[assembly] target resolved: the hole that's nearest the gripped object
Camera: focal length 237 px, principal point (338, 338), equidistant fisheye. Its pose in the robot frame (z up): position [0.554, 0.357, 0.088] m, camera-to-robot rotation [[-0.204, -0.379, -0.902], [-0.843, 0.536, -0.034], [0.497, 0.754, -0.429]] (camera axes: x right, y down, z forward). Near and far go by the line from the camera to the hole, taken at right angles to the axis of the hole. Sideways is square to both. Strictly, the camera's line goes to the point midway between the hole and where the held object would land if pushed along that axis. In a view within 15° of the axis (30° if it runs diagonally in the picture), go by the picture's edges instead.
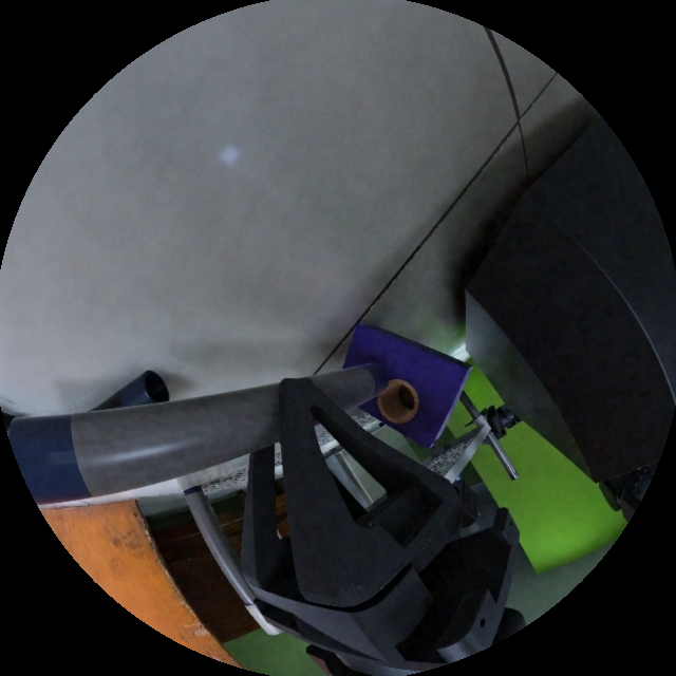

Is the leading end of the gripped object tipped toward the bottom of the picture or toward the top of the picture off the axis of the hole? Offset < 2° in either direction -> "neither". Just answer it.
up

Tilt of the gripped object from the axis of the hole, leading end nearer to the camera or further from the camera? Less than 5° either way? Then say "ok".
ok

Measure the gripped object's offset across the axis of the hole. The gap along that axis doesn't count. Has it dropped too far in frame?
No

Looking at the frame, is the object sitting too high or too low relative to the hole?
Too high

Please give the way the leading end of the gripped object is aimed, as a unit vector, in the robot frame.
[-0.85, -0.52, -0.08]

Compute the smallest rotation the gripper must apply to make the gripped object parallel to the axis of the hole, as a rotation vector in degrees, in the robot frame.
[-2, 4, 0]

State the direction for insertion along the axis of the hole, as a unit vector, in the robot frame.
[-0.85, -0.52, 0.00]

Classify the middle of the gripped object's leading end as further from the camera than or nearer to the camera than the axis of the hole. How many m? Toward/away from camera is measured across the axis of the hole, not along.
further, 0.0019 m

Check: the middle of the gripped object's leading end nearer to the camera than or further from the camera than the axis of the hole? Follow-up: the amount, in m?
further, 0.0019 m

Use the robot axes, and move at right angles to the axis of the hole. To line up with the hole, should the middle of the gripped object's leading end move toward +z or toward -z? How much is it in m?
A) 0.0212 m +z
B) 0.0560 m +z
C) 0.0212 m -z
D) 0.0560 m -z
A

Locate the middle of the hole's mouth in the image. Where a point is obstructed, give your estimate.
(397, 401)

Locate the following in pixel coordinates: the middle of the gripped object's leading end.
(373, 379)

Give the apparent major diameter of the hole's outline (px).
36 px

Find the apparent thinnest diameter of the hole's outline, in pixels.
33 px

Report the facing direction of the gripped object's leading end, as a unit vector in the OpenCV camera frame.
[0.58, -0.02, 0.82]

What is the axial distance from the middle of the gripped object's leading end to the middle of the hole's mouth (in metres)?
0.0209 m

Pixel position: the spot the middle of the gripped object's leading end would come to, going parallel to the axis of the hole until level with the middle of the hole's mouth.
(386, 376)

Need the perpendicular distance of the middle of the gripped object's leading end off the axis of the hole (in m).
0.0218 m
